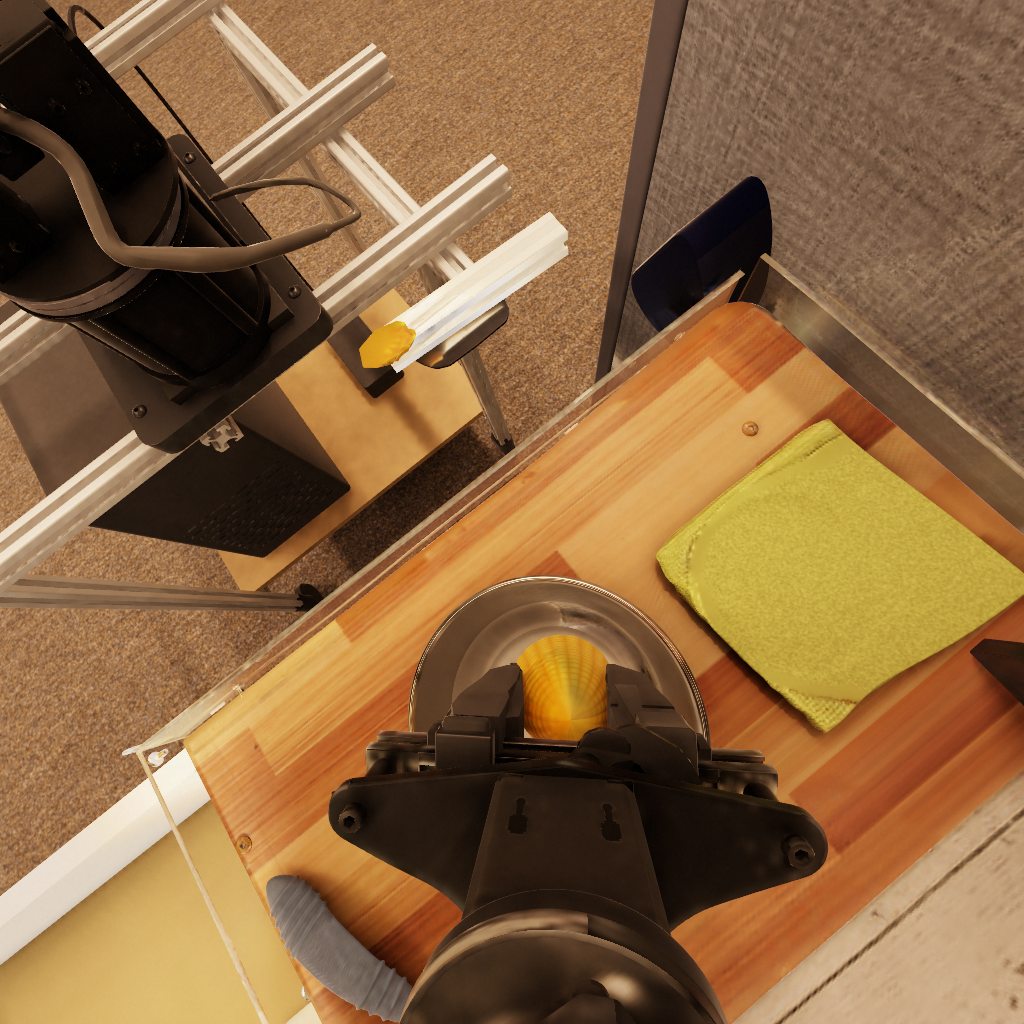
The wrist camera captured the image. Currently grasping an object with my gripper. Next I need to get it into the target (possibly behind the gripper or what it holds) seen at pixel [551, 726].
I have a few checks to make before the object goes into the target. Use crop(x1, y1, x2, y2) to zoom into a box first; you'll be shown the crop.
crop(430, 380, 1010, 960)
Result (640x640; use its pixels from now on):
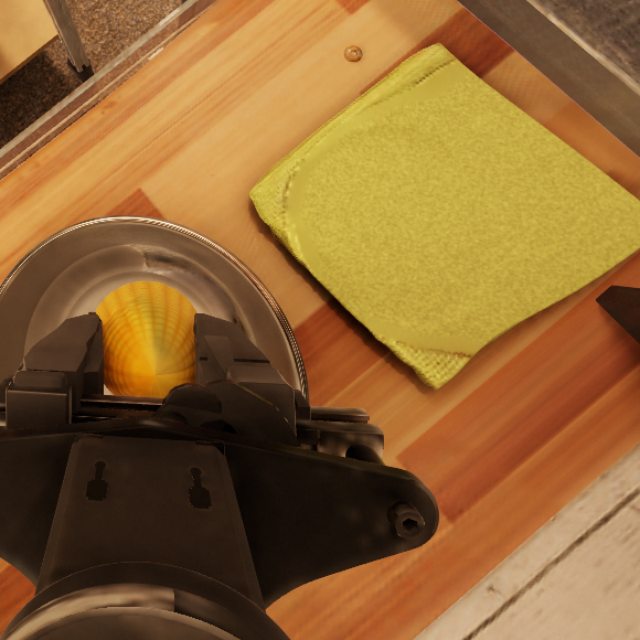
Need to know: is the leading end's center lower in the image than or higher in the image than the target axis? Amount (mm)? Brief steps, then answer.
Leading end at (146,341), target at (134,381)
Gap along the axis ≈ 6.9 mm
Pushed straight in, it lands at (147,338)
Its miss has a component of 43.5 px up in the image
Scale that way ≈ 3.0 px/mm
Offset = 43.5 / 3.0 = 14.5 mm
=> Higher, 14.5 mm
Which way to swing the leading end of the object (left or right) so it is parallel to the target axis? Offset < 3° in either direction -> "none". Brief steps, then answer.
Leading end at (146,341)
30 mm back along its center line: (151,364)
If it were straight, that would be at (143,357)
The difference has a component of 8.3 px right
At about 3.49 px/mm, that's 8.3 / 3.49 = 2.4 mm
Its rear end leans asin(2.4 / 30) = 5° that way, so its leading end points left
=> Right
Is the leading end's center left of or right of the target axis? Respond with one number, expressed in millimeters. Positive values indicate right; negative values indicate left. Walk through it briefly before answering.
Leading end at (146,341), target at (134,381)
Gap along the axis ≈ 6.9 mm
Pushed straight in, it lands at (147,338)
Its miss has a component of 13.6 px right
Scale that way ≈ 2.82 px/mm
Offset = 13.6 / 2.82 = 4.8 mm
=> 4.8
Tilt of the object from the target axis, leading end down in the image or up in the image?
Up
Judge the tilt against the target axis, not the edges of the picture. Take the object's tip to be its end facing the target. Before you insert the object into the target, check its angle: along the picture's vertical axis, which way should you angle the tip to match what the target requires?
Down
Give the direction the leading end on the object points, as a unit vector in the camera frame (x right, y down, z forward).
[0.06, 0.16, 0.99]
